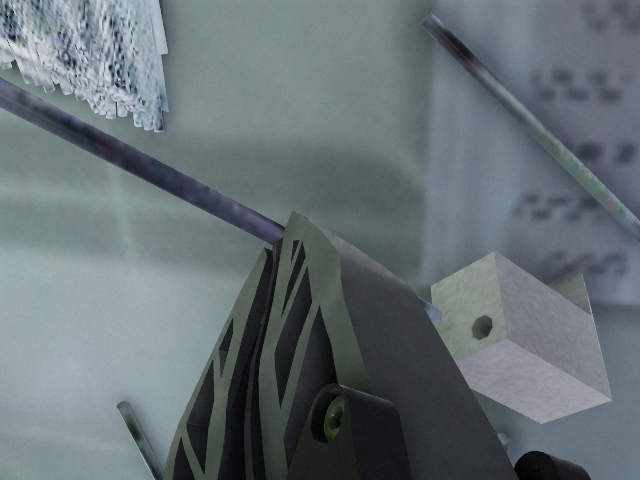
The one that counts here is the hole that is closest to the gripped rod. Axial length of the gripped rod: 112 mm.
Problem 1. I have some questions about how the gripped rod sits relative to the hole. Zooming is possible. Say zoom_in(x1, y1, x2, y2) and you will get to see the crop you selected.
zoom_in(410, 290, 510, 390)
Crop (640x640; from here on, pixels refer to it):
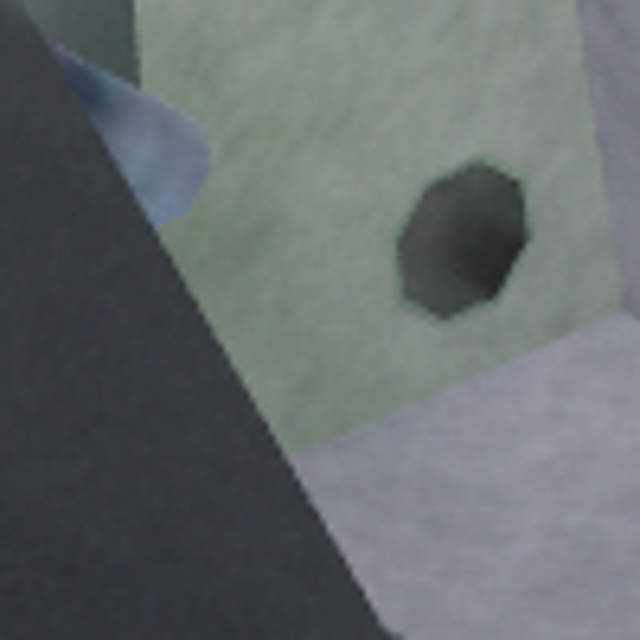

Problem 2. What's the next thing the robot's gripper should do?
Tilt the gripped rod's tail end 3 deg toward the camera, pivoting on its leading end. Move the gripped rod 0.3 cm up in the image and 0.2 cm toward the camera. Then slide it straight in.
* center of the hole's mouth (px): [461, 240]
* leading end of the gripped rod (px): [165, 171]
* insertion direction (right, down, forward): [0.76, 0.44, 0.48]
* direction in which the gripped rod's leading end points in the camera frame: [0.80, 0.42, 0.43]
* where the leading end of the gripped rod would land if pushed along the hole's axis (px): [387, 296]
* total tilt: 4 deg
